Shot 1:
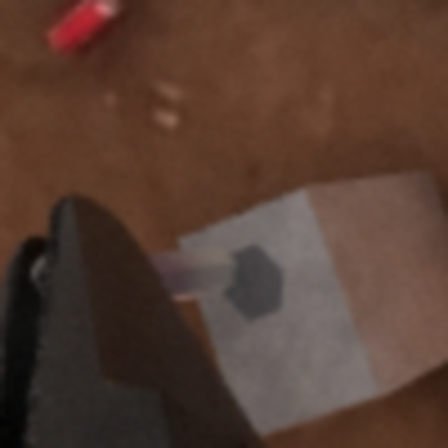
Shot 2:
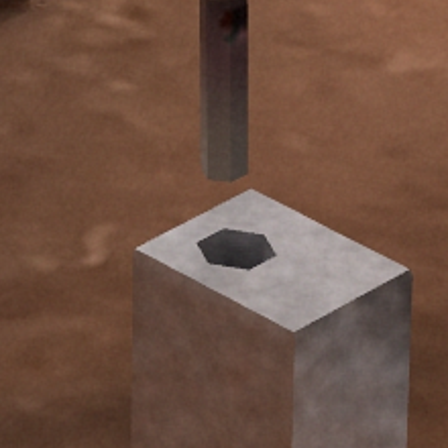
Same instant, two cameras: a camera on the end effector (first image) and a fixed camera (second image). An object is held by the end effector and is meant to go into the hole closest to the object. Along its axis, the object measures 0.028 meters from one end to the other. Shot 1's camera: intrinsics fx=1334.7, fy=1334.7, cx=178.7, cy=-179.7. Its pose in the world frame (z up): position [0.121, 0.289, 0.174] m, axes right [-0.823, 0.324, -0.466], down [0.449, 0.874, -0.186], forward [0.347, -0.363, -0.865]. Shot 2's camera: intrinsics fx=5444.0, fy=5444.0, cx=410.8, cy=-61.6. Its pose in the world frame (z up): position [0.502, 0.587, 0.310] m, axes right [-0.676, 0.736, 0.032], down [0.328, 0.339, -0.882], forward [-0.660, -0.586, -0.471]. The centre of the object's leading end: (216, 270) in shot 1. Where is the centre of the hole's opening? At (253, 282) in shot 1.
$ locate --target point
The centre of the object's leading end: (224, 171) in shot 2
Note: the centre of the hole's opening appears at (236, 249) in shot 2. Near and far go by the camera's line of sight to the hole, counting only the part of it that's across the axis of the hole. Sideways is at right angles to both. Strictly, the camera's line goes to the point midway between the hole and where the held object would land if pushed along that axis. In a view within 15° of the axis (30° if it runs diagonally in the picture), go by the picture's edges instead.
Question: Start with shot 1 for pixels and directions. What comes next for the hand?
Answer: Swing the object's rear end 2 deg down in the image, pivoting on its leading end. Shift the object 2.0 mm down in the image. Then slide it straight in.

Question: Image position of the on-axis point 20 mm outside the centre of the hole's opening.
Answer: (161, 307)

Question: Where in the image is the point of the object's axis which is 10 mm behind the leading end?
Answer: (168, 276)

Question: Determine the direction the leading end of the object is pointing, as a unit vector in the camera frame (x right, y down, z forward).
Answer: [0.47, 0.23, 0.85]

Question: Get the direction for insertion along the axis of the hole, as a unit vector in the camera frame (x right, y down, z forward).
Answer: [0.47, 0.19, 0.86]

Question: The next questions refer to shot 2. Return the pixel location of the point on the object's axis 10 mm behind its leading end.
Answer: (223, 76)

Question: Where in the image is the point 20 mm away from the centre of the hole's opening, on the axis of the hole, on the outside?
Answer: (240, 64)

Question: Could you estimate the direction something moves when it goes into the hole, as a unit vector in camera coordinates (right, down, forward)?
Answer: [-0.03, 0.88, 0.47]

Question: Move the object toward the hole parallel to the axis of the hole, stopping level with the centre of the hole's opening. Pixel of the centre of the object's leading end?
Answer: (223, 240)

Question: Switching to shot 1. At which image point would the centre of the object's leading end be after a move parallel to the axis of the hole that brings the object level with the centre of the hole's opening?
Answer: (248, 262)
